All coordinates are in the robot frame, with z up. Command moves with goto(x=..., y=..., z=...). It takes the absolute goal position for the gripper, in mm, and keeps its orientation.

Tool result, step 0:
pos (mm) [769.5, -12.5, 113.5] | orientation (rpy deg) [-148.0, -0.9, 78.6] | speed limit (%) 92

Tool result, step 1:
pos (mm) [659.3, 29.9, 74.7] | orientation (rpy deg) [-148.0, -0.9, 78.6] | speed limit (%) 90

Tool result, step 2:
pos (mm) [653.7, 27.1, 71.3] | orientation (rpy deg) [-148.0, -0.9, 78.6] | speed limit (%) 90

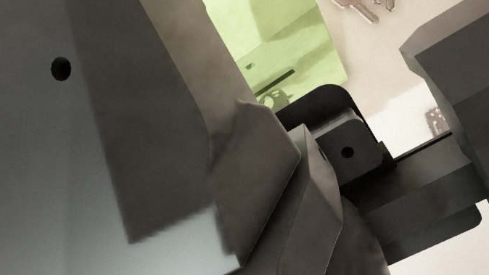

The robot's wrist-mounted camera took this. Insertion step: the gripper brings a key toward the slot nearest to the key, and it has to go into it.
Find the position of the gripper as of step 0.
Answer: [769.5, -12.5, 113.5]
